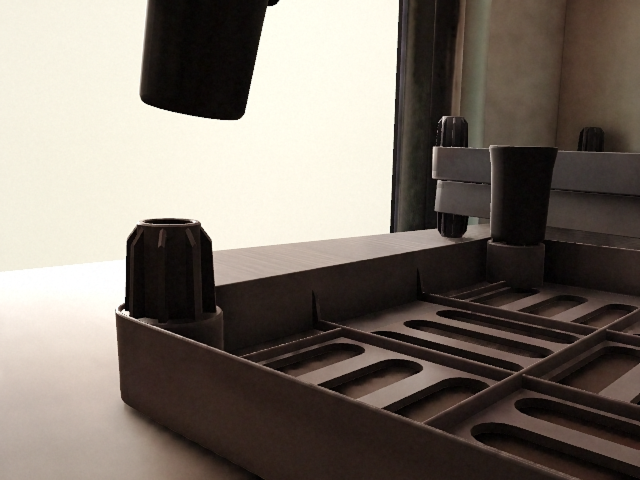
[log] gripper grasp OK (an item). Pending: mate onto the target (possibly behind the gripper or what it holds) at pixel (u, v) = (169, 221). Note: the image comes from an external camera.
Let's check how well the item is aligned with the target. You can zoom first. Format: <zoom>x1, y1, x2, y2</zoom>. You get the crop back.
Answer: <zoom>0, 20, 390, 410</zoom>
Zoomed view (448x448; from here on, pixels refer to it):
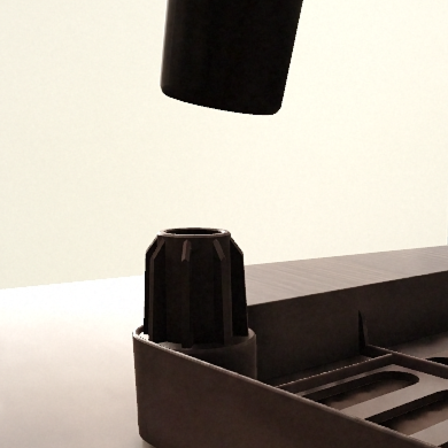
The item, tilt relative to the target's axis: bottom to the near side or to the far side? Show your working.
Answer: If it were straight, the item would be seen about 93° from end-on
It's seen about 83° from end-on
Its tail end leans 93 - 83 = 10° to the near side, so its bottom points to the far side
Answer: Far side
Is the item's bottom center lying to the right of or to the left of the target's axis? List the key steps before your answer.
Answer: Bottom at x=220, y=103, target at x=195, y=231
Gap along the axis ≈ 24.9 mm
Pushed straight on, it lands at x=220, y=234
Its miss has a component of 26.0 px right
Scale that way ≈ 5.22 px/mm
Offset = 26.0 / 5.22 = 5.0 mm
Answer: Right
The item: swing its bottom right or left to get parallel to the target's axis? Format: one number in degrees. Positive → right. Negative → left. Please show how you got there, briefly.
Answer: Bottom at x=220, y=103
10 mm back along its center line: x=228, y=49
If it were straight, that would be at x=219, y=48
The difference has a component of 8.0 px right
At about 5.51 px/mm, that's 8.0 / 5.51 = 1.5 mm
Its tail end leans asin(1.5 / 10) = 9° that way, so its bottom points left
Answer: 9
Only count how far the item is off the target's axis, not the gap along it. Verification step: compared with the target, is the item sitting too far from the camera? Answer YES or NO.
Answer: NO
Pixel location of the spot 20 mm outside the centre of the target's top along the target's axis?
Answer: x=193, y=129
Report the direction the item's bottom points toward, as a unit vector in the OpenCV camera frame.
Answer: [-0.20, 0.94, 0.27]
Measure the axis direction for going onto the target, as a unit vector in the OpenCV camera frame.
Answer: [-0.02, 0.99, 0.15]
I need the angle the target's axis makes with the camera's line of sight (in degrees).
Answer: 83
